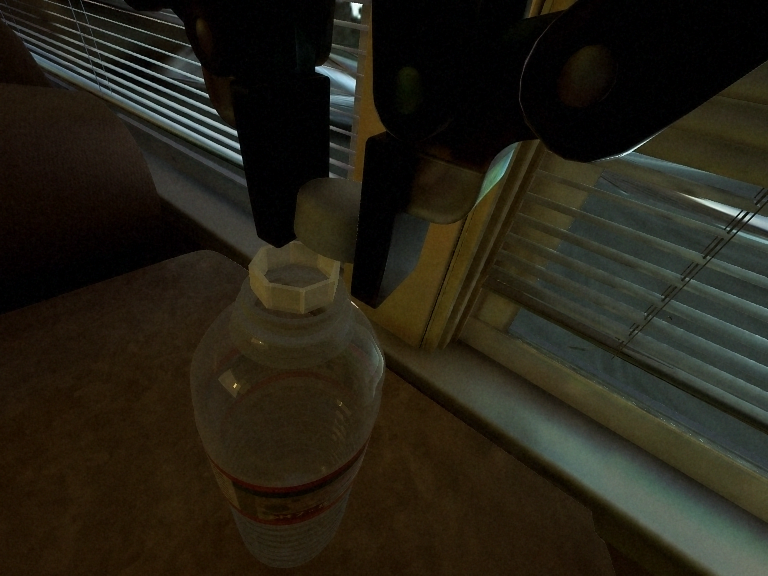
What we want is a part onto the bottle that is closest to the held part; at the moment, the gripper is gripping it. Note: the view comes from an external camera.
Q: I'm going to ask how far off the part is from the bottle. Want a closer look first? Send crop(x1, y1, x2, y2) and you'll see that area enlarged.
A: crop(170, 150, 500, 480)
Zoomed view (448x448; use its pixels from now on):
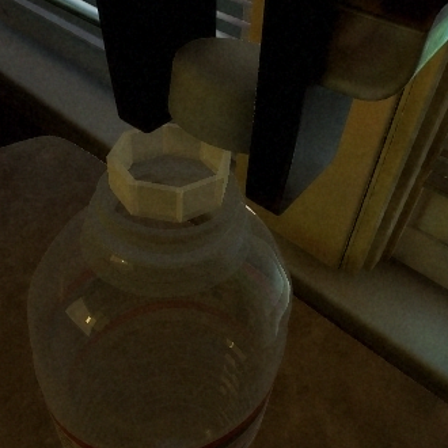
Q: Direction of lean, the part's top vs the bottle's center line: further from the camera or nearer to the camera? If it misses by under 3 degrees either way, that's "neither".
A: neither
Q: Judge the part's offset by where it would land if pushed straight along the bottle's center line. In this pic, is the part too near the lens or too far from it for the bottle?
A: Too far
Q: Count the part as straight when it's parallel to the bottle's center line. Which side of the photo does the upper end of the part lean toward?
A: The right.
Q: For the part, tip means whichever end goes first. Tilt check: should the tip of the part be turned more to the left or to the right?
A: right
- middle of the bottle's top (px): (172, 153)
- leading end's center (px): (241, 115)
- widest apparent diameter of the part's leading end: 143 px
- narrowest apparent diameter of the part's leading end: 67 px
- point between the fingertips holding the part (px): (228, 141)
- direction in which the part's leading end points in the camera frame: [-0.25, 0.78, 0.58]
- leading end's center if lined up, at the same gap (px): (172, 126)
